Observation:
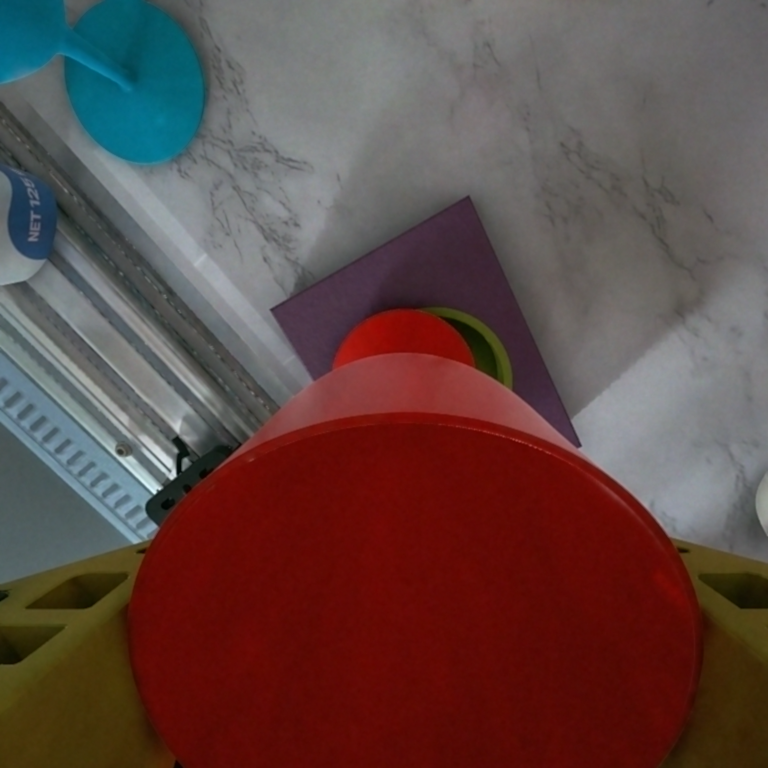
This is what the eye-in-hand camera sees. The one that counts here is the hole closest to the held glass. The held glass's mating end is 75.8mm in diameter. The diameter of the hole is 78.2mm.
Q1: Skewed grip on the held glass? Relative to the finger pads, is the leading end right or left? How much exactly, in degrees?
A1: 0°
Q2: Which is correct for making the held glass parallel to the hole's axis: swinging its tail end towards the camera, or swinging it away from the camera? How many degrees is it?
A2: away, 1°
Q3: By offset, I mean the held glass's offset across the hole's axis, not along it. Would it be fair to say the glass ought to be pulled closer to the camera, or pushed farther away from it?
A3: pushed
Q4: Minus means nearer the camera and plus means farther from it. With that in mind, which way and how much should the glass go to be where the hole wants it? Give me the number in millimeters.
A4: +7.1 mm
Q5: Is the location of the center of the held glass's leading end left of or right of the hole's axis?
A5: left
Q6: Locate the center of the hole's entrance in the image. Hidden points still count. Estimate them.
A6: (432, 386)
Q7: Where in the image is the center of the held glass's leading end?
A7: (403, 381)
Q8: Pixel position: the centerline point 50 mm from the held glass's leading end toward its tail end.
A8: (404, 412)
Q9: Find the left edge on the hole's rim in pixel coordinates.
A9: (362, 393)
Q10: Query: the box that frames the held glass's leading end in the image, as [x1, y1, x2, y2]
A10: [332, 309, 475, 447]
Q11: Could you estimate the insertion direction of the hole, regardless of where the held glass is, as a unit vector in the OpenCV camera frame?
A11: [0.05, -0.29, 0.96]
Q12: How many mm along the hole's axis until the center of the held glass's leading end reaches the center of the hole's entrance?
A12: 8.0 mm
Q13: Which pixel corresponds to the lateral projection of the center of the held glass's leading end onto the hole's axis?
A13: (432, 391)
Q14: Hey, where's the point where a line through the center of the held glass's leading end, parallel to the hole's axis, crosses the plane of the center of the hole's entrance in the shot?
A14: (403, 377)
